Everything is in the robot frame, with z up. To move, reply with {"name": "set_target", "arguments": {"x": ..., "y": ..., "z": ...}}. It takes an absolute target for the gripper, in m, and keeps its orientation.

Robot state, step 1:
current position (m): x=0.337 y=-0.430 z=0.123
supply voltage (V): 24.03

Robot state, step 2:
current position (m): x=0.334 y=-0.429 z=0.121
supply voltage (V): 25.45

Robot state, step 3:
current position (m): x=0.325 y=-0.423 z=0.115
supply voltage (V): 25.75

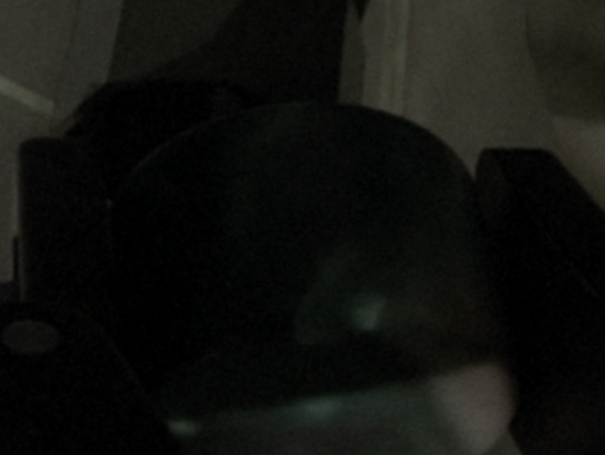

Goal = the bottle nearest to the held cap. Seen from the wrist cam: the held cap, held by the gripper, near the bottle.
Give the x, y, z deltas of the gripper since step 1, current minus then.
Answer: x=-0.012 y=0.007 z=-0.008
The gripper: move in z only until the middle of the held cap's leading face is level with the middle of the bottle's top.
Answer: {"name": "set_target", "arguments": {"x": 0.325, "y": -0.423, "z": 0.109}}
